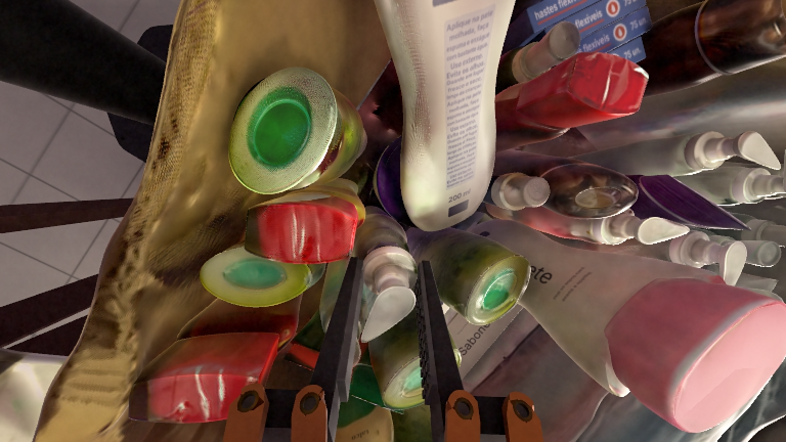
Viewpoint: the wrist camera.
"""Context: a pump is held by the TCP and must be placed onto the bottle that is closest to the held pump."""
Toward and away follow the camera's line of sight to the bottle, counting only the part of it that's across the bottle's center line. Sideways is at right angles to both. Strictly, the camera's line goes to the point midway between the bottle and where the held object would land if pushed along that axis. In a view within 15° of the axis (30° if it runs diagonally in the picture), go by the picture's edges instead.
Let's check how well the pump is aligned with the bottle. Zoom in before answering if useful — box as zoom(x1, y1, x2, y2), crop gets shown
zoom(340, 210, 450, 320)
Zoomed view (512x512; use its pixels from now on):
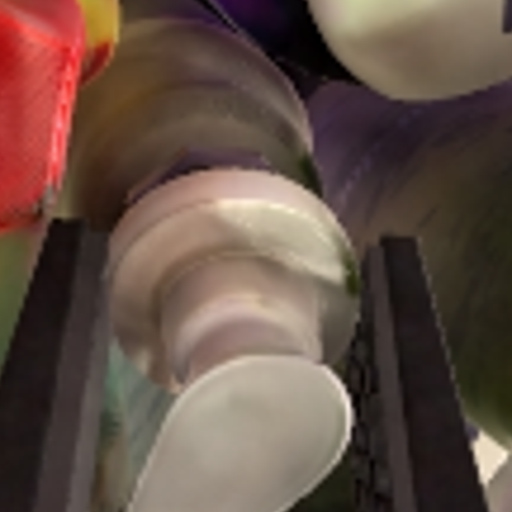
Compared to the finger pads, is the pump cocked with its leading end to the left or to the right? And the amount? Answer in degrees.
4° left
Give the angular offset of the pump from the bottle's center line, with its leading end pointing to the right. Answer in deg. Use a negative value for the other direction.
10
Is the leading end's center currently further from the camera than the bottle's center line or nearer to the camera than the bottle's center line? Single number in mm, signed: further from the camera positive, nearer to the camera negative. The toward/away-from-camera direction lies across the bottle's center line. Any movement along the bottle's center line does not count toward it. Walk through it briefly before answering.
Leading end at (227, 269), bottle at (216, 244)
Gap along the axis ≈ 12.3 mm
Pushed straight on, it lands at (215, 239)
Its miss has a component of 4.5 px nearer to the camera
Scale that way ≈ 7.02 px/mm
Offset = 4.5 / 7.02 = 0.6 mm
=> -0.6
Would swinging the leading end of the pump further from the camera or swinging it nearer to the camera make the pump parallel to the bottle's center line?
Further
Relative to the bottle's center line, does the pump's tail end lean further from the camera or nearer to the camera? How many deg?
16° further
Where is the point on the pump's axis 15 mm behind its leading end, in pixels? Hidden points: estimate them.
(235, 352)
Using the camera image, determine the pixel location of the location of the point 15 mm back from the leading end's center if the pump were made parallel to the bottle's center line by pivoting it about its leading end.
(244, 314)
